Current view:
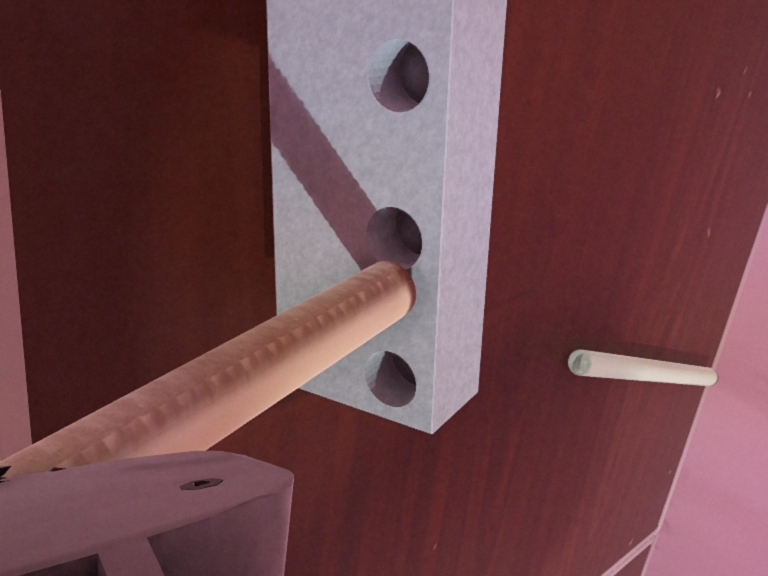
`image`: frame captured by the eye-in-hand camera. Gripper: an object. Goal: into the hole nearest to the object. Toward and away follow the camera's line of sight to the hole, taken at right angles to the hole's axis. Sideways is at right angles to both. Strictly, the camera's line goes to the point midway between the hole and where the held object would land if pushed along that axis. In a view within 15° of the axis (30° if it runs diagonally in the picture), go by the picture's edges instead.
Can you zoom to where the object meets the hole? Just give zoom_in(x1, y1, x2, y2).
zoom_in(210, 140, 480, 410)
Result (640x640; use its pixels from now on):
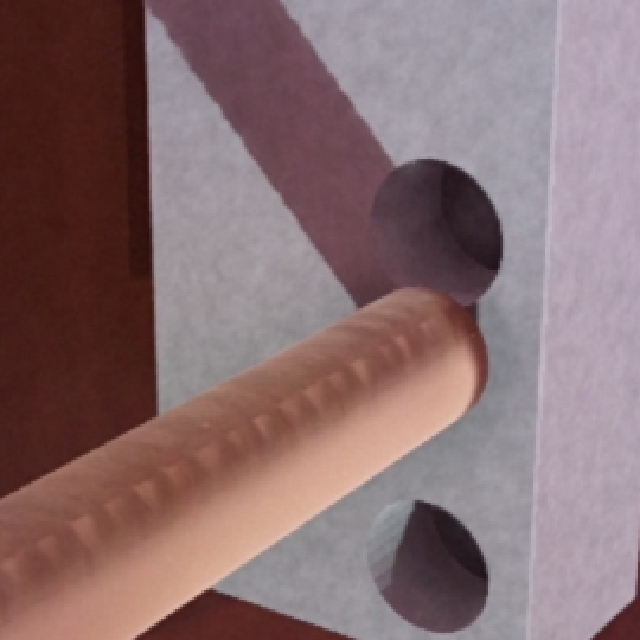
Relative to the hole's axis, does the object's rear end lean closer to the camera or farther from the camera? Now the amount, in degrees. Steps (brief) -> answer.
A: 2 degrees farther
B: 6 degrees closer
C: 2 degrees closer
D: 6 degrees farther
If it were straight, the object would be seen about 37° from end-on
It's seen about 35° from end-on
Its rear end leans 37 - 35 = 2° closer to the camera, so its leading end points farther from the camera
=> C
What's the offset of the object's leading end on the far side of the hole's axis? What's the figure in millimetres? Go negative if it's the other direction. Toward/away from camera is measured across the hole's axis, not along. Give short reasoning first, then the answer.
Leading end at x=426, y=354, hole at x=435, y=234
Gap along the axis ≈ 4.7 mm
Pushed straight in, it lands at x=448, y=341
Its miss has a component of 37.6 px farther from the camera
Scale that way ≈ 7.4 px/mm
Offset = 37.6 / 7.4 = 5.1 mm
=> +5.1
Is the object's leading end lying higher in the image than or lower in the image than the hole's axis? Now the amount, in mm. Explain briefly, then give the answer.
Leading end at x=426, y=354, hole at x=435, y=234
Gap along the axis ≈ 4.7 mm
Pushed straight in, it lands at x=448, y=341
Its miss has a component of 101.2 px down in the image
Scale that way ≈ 9.12 px/mm
Offset = 101.2 / 9.12 = 11.1 mm
=> 11.1 mm lower
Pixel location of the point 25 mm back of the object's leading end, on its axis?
x=298, y=430
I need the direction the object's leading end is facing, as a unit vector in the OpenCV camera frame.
[0.50, -0.30, 0.81]
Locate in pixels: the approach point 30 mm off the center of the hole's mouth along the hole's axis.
x=271, y=311
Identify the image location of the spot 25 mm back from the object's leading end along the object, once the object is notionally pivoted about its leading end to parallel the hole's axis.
x=291, y=430
